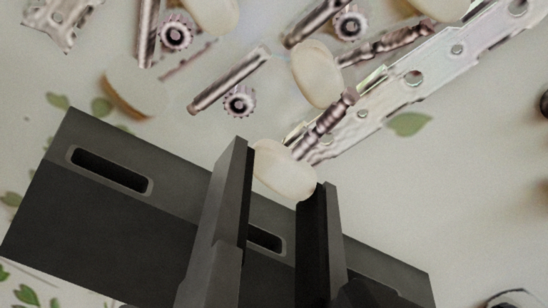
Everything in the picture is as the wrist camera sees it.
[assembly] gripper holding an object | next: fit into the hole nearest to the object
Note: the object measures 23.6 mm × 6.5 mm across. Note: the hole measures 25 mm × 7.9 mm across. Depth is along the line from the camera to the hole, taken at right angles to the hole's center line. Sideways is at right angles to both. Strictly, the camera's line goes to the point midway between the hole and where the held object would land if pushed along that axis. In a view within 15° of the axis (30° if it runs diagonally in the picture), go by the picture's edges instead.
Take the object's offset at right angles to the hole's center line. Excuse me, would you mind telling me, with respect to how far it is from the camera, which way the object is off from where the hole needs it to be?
Too near the camera

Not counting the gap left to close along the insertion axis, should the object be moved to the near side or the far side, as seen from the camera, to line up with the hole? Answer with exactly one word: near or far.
far

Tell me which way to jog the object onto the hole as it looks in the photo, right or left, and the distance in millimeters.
Right, 5.2 millimeters

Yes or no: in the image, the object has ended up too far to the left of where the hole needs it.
Yes

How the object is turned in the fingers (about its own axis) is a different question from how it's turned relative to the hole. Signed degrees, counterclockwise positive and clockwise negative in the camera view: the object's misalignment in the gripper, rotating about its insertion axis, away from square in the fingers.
-12°

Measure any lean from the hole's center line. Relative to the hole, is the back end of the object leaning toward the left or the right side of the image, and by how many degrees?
Toward the right side, 3 degrees

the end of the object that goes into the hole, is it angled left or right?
left

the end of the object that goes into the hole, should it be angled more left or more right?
right

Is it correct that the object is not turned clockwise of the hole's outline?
No

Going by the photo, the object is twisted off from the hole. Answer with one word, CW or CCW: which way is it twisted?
CW
